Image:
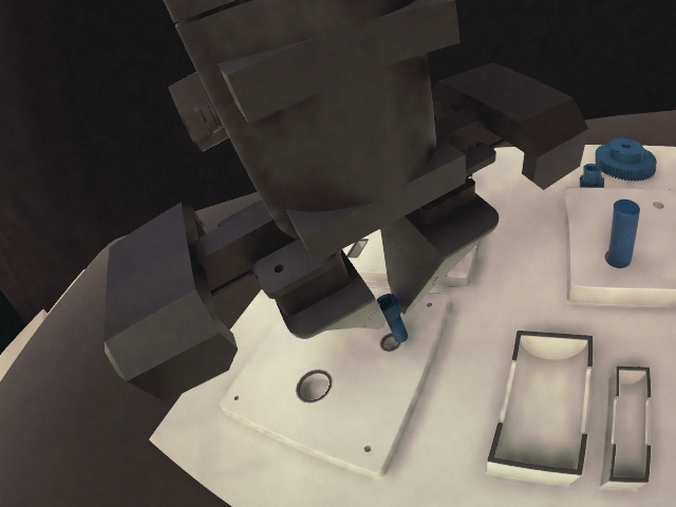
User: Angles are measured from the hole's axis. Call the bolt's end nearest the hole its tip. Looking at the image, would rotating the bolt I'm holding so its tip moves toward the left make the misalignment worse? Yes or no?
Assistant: No
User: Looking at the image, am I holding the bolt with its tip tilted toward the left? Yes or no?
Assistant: No
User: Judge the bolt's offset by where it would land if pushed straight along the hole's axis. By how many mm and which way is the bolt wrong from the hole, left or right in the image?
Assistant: 6.4 mm right
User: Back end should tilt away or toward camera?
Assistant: toward
